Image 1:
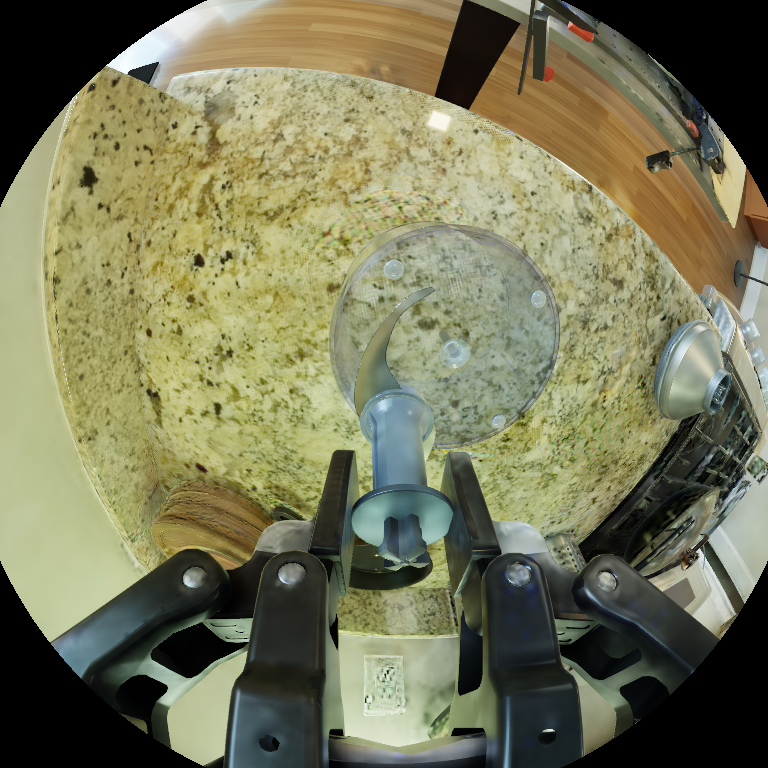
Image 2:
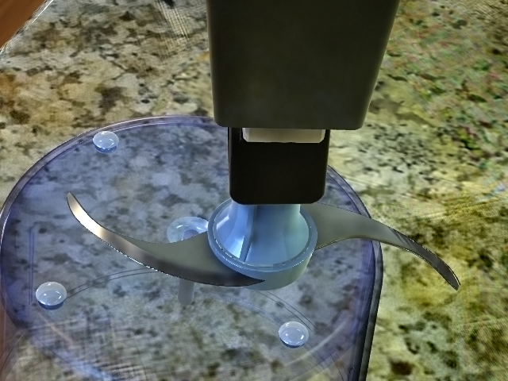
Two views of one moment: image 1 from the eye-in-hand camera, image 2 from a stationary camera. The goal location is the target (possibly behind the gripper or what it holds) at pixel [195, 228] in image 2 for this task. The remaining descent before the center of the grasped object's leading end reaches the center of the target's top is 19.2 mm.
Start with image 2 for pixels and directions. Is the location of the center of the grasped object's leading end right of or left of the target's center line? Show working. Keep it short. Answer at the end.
Leading end at [259, 254], target at [195, 228]
Gap along the axis ≈ 19.2 mm
Pushed straight on, it lands at [251, 302]
Its miss has a component of 65.6 px right
Scale that way ≈ 3.47 px/mm
Offset = 65.6 / 3.47 = 18.9 mm
=> Right

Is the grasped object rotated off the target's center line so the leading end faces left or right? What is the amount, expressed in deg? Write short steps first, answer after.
Leading end at [259, 254]
10 mm back along its center line: [262, 228]
If it were straight, that would be at [263, 228]
The difference has a component of 1.0 px left
At about 3.85 px/mm, that's 1.0 / 3.85 = 0.3 mm
Its rear end leans asin(0.3 / 10) = 2° that way, so its leading end points right
=> Right, 2 deg

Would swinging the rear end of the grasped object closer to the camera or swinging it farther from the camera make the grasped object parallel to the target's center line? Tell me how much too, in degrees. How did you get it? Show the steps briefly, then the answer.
Leading end at [259, 254]
10 mm back along its center line: [262, 228]
If it were straight, that would be at [263, 228]
The difference has a component of 0.6 px closer to the camera
At about 2.67 px/mm, that's 0.6 / 2.67 = 0.2 mm
Its rear end leans asin(0.2 / 10) = 1° that way, so its leading end points farther from the camera
=> Farther, 1 deg

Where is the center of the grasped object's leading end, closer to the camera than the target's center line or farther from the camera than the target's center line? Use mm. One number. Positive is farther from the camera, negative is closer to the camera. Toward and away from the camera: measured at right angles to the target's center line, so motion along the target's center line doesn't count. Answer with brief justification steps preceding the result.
Image 2: leading end at [259, 254], target at [195, 228]
Image 1: leading end at [396, 411], target at [456, 357]
Let g be the gap along the axis, d the offset away from image 2's camera, and s the offset to the right in image 2
s ≈ 18.9 mm
In image 2 it looks -5.4 mm out along the axis: 0.72 g + 0.7 d - 0.03 s = -5.4
In image 1 it looks -32.6 mm across the axis (right is positive): 0.76 d - 0.65 s = -32.6
Solving: g = 19.3 mm, d = -26.7 mm
=> -26.7

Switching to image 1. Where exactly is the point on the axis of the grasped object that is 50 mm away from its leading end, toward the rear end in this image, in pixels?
[401, 504]

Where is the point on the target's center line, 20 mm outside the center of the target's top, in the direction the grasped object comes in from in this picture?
[467, 376]

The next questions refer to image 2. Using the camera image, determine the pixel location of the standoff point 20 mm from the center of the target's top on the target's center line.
[200, 177]

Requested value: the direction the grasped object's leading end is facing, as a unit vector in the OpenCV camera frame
[-0.08, 0.72, 0.68]

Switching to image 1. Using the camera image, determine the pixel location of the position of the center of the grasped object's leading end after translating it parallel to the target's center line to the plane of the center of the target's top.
[394, 389]
